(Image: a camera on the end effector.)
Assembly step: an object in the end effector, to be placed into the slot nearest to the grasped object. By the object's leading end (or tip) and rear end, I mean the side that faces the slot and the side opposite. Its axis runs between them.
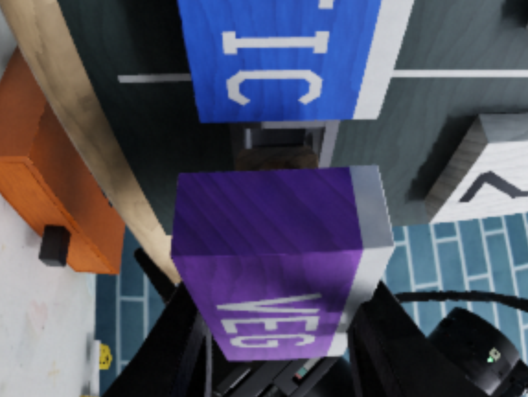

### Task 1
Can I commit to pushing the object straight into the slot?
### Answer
No. Swing the object's rear end 7° away from the camera, pivoting on its leading end. Shift the object 1.7 mm right and 10.8 mm away from the camera. Then push it straight in.

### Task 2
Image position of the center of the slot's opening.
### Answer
[282, 169]

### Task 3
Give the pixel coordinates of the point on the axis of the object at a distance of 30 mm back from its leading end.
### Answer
[283, 300]

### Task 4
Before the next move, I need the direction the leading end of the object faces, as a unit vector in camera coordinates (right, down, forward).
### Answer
[-0.06, -0.71, 0.71]

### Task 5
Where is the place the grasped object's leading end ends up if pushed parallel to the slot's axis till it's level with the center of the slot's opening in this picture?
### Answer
[275, 150]

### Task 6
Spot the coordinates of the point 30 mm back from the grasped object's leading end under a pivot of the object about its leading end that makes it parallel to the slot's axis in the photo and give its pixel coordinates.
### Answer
[283, 304]
